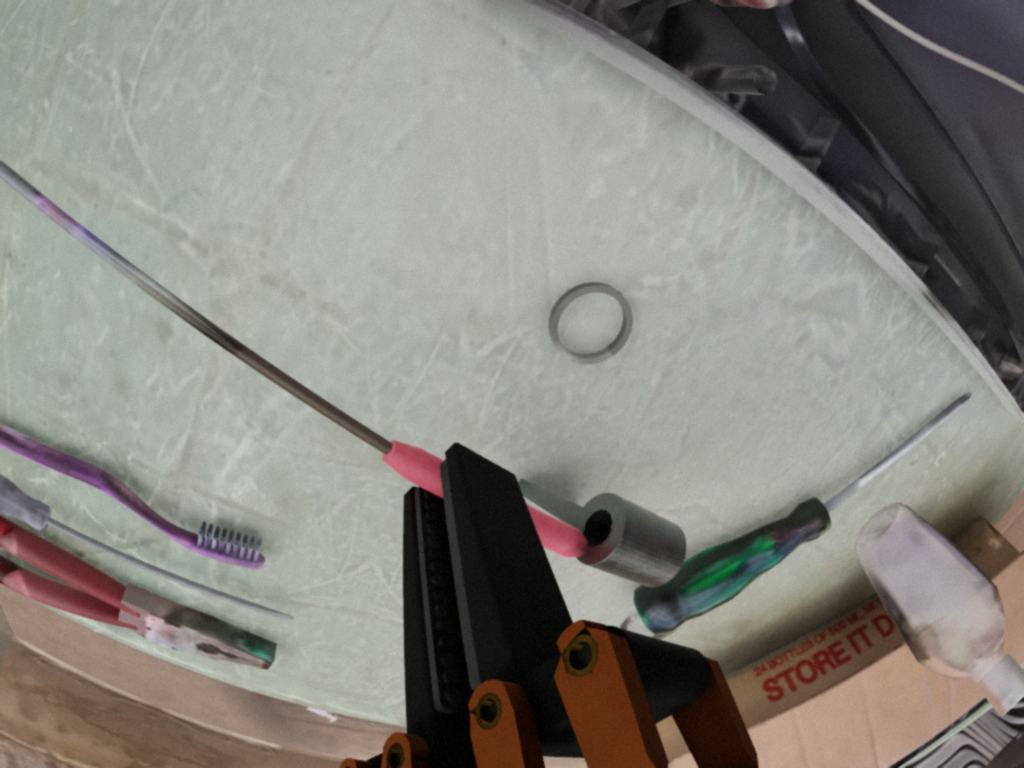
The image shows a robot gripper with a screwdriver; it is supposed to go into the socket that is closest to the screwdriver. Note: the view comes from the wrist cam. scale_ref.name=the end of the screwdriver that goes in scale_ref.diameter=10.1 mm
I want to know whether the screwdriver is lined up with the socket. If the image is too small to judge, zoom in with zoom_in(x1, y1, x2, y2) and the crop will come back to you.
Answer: zoom_in(510, 480, 660, 630)
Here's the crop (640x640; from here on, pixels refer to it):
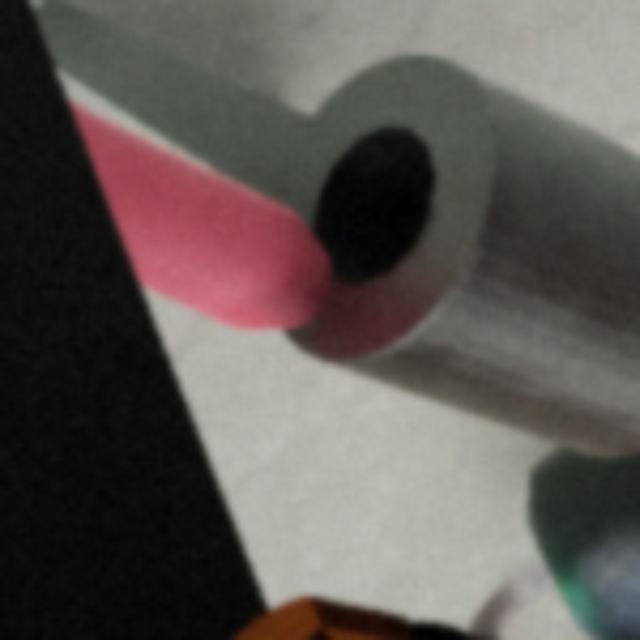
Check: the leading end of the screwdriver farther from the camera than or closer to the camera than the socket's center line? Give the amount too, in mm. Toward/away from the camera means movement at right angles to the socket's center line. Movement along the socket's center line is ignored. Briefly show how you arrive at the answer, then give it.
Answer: Leading end at [295, 285], socket at [372, 204]
Gap along the axis ≈ 1.0 mm
Pushed straight in, it lands at [305, 289]
Its miss has a component of 28.2 px farther from the camera
Scale that way ≈ 8.5 px/mm
Offset = 28.2 / 8.5 = 3.3 mm
So: 3.3 mm farther
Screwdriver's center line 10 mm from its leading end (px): [208, 241]
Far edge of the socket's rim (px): [322, 186]
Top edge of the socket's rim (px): [405, 126]
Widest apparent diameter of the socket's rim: 170 px
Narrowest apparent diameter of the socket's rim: 108 px
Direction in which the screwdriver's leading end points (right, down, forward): [0.71, 0.51, 0.48]
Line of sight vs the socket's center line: 49 degrees
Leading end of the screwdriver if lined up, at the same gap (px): [363, 200]
